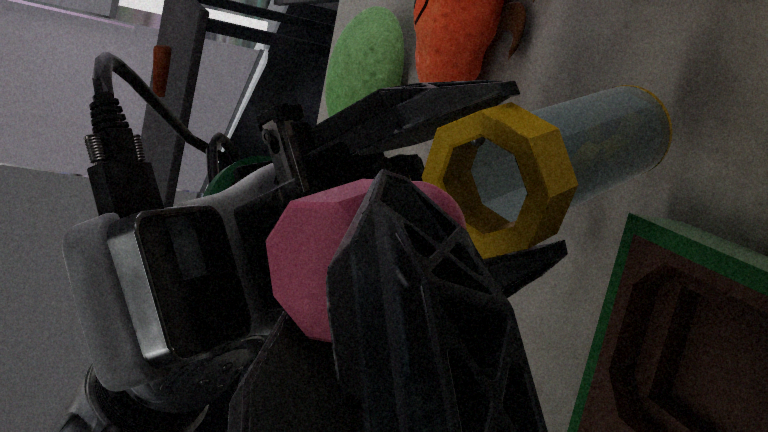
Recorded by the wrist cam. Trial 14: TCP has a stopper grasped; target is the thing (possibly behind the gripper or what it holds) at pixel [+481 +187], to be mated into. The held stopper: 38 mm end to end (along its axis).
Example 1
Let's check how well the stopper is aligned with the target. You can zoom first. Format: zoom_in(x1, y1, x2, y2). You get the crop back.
zoom_in(230, 10, 590, 370)
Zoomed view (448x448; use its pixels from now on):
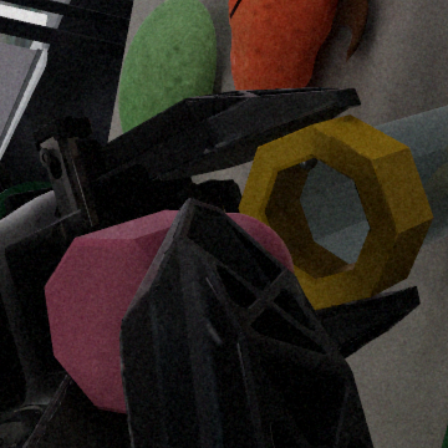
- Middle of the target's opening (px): [312, 220]
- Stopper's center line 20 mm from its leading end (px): [182, 298]
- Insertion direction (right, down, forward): [0.66, -0.25, 0.71]
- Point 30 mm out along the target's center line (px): [215, 258]
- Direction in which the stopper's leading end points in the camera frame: [0.59, -0.22, 0.78]
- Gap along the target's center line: 25 mm
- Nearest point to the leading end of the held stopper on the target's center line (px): [232, 251]
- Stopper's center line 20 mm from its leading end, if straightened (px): [174, 300]
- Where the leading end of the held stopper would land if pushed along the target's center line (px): [329, 236]
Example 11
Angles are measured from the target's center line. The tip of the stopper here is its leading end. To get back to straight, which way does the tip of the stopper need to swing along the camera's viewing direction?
Toward the camera
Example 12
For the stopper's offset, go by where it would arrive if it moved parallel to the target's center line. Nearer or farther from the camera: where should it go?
farther
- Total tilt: 6°
